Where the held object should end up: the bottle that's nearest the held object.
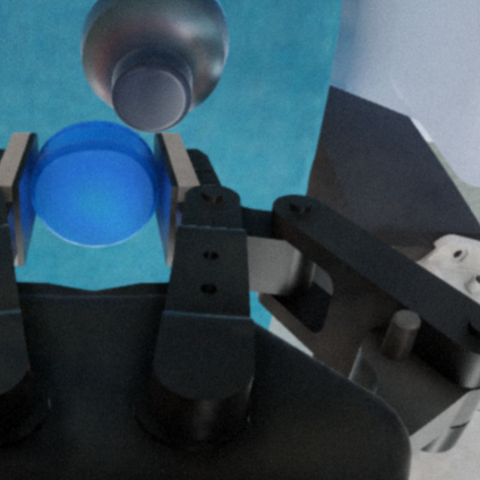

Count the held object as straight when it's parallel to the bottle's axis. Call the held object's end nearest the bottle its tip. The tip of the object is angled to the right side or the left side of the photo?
It is angled to the left side.
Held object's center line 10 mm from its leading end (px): (95, 189)
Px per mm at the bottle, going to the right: 2.9
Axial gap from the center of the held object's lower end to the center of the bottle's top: 38.9 mm
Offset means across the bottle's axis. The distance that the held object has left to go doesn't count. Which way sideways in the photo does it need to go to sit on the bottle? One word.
right
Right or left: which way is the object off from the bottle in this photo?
It's off to the left.
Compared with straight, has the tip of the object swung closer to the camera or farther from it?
farther
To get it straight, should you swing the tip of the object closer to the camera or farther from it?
closer
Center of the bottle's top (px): (151, 100)
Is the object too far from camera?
Yes
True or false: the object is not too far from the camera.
False
